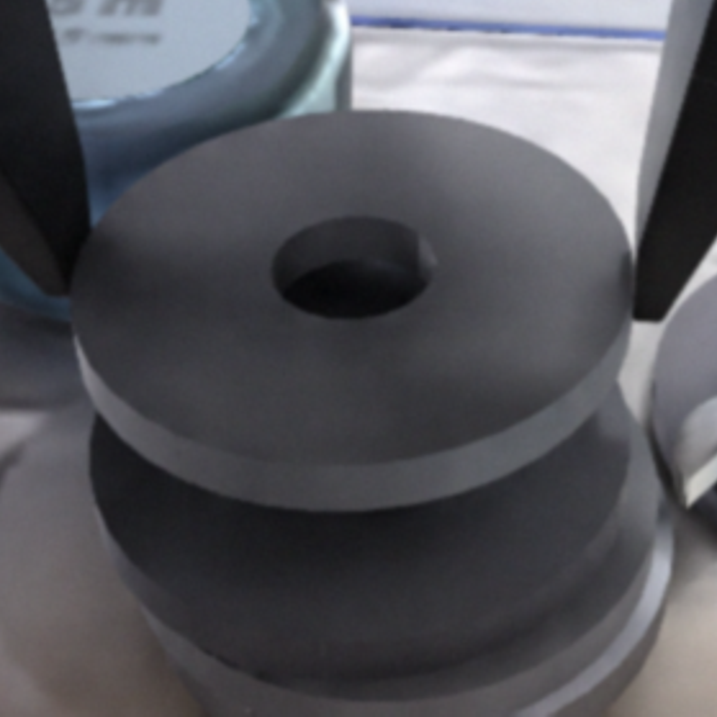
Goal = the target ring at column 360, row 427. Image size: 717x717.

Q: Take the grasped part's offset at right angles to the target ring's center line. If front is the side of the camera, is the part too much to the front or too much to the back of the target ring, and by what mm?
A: Too much to the back, 5.9 mm.

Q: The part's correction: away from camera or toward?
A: Toward the camera.

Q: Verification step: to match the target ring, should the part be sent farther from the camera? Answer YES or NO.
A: NO
